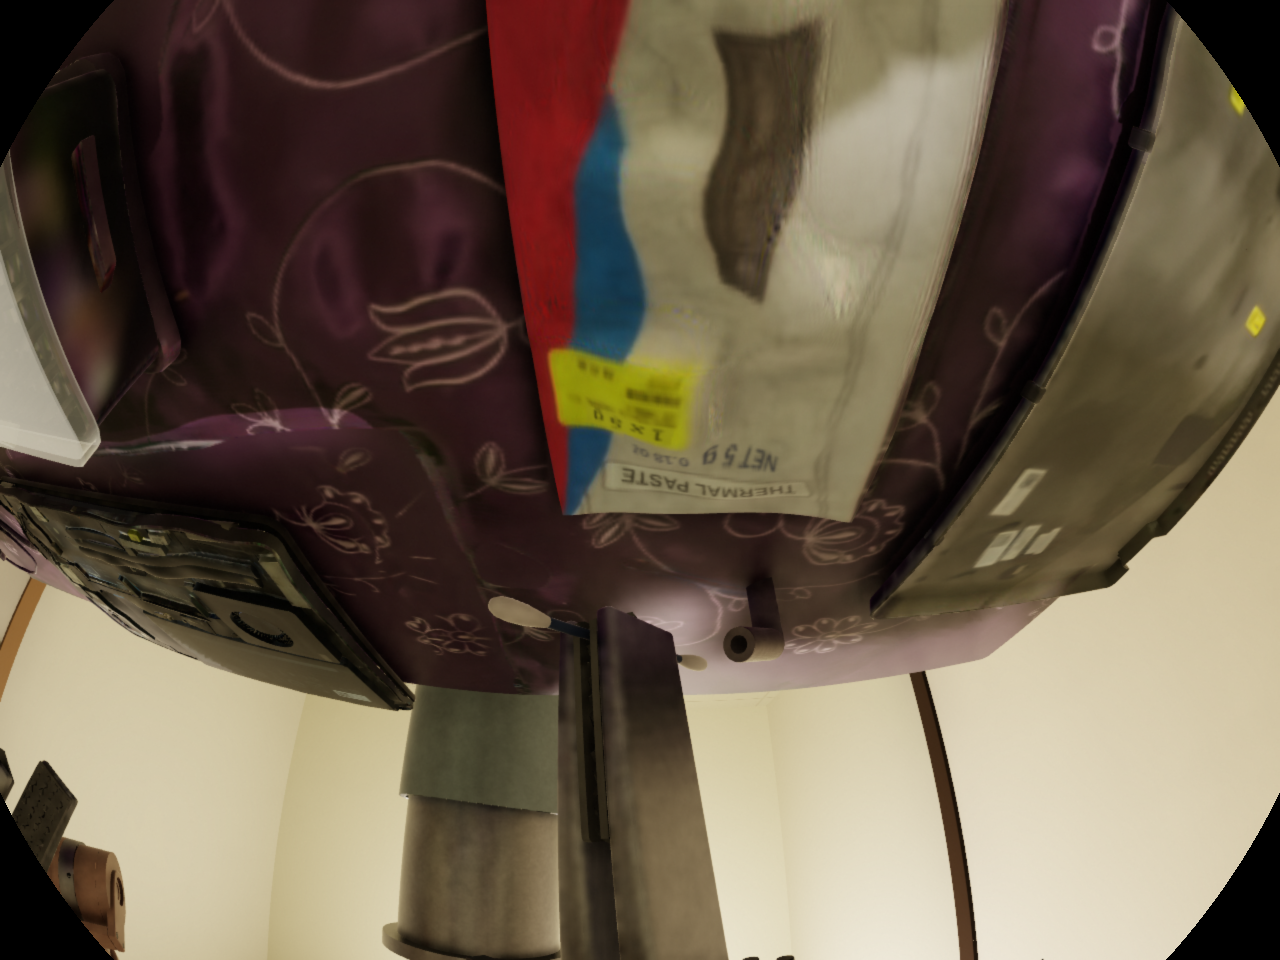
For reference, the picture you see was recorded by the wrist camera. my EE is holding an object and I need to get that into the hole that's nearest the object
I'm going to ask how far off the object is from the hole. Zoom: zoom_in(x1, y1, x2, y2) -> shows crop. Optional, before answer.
zoom_in(660, 620, 760, 720)
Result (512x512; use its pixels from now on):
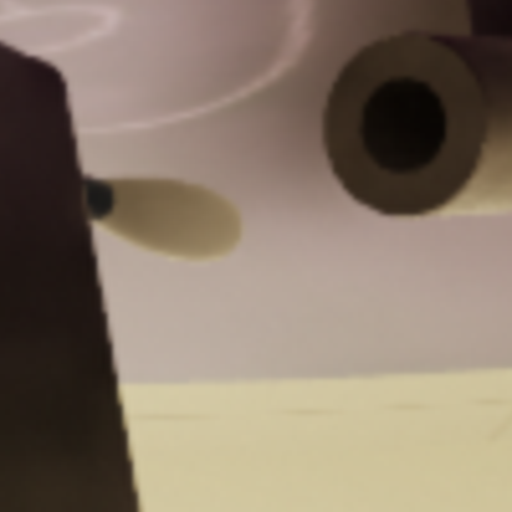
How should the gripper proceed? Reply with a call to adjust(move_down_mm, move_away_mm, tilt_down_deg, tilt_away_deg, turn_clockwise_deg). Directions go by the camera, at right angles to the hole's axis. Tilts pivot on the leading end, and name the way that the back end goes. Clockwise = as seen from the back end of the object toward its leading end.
adjust(-6.5, -3.0, 8, 2, 0)
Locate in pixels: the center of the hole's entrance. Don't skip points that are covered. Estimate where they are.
(403, 125)
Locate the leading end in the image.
(229, 232)
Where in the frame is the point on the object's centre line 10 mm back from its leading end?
(143, 211)
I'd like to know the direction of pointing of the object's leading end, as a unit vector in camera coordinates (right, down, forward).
[0.59, 0.42, 0.69]
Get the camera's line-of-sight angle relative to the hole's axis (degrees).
28°
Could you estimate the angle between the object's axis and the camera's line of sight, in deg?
30°
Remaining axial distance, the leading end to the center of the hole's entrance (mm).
17 mm
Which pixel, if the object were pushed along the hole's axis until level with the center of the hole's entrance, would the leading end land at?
(363, 225)
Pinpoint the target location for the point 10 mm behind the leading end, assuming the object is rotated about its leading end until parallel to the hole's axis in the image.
(136, 236)
